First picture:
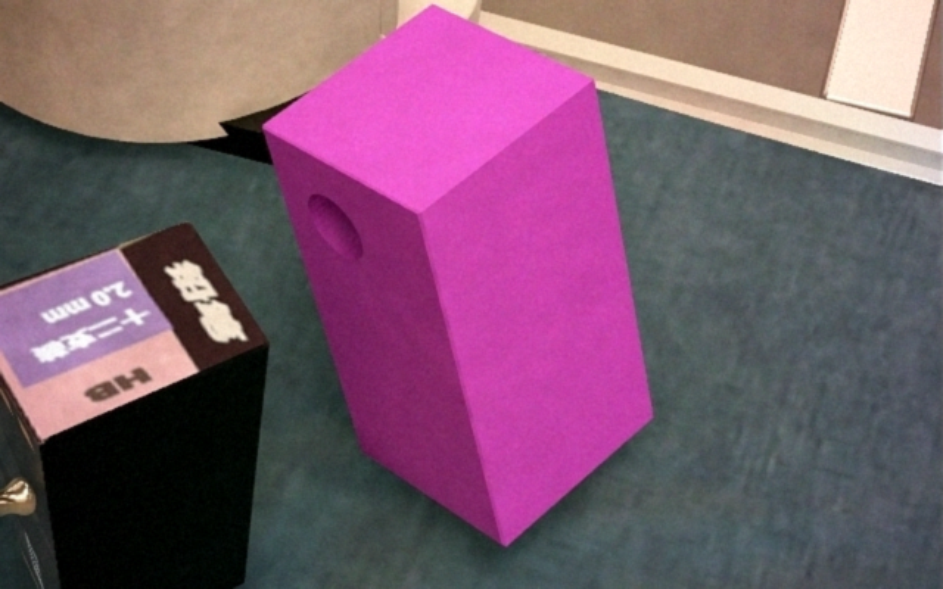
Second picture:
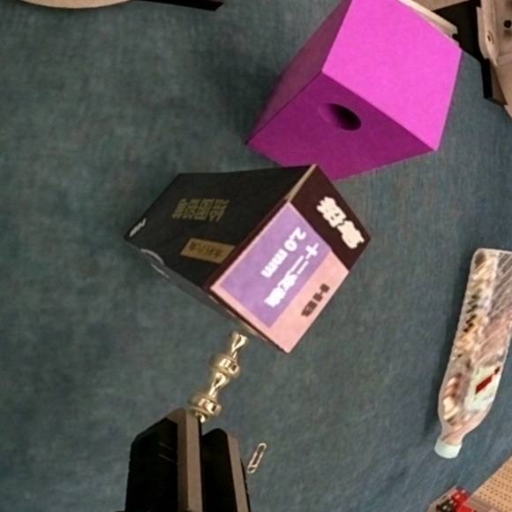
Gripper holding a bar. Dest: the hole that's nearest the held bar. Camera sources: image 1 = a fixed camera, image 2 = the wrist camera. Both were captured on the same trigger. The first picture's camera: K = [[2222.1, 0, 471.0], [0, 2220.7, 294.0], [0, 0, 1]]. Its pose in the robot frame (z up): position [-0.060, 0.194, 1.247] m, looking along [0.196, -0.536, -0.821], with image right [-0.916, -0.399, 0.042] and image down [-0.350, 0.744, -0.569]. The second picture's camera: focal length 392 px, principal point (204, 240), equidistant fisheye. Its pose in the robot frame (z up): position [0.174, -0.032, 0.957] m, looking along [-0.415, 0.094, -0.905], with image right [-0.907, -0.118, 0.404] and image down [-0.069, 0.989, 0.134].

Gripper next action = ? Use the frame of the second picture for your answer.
Tilt the bar's rear end 22° farther from the camera, pivoting on its leading end. Shift the bar 0.007 m closer to the camera. Then push it straight in.
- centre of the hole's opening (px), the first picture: (335, 227)
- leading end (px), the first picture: (30, 493)
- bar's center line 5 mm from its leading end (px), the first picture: (9, 500)
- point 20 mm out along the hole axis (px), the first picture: (269, 277)
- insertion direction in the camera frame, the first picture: [0.70, -0.57, 0.43]
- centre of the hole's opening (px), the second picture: (339, 117)
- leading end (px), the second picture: (240, 333)
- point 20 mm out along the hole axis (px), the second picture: (321, 160)
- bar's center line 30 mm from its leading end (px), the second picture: (203, 406)
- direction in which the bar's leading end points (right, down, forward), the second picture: [0.46, -0.78, 0.43]
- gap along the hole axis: 0.091 m
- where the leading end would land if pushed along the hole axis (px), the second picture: (336, 124)
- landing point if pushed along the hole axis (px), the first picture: (347, 251)

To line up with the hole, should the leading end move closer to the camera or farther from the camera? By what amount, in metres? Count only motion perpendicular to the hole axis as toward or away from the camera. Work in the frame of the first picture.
closer, 0.003 m

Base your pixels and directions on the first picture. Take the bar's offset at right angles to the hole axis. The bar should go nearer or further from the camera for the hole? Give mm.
Nearer, 3 mm.
